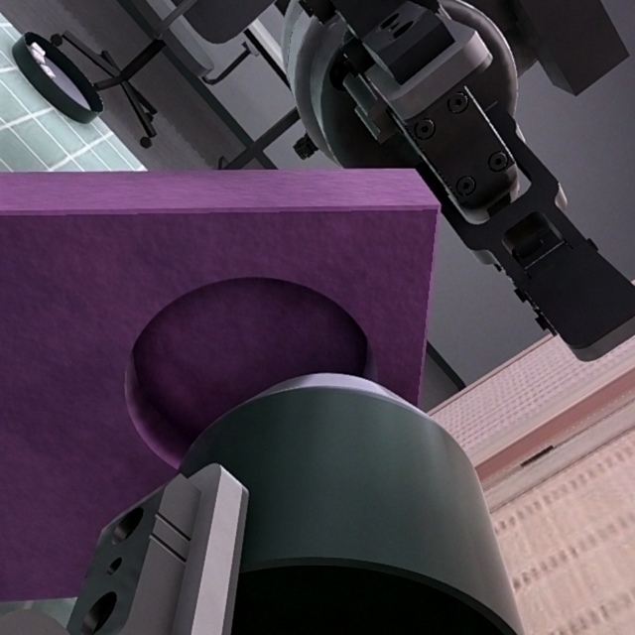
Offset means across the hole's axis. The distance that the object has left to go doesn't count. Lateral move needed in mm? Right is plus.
-18.1 mm

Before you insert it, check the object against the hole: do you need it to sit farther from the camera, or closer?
Closer

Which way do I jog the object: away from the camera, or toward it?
toward

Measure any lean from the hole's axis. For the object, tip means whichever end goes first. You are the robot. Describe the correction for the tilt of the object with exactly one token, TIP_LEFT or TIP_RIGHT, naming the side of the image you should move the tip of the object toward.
TIP_LEFT

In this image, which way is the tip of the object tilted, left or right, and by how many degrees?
Right, 7 degrees
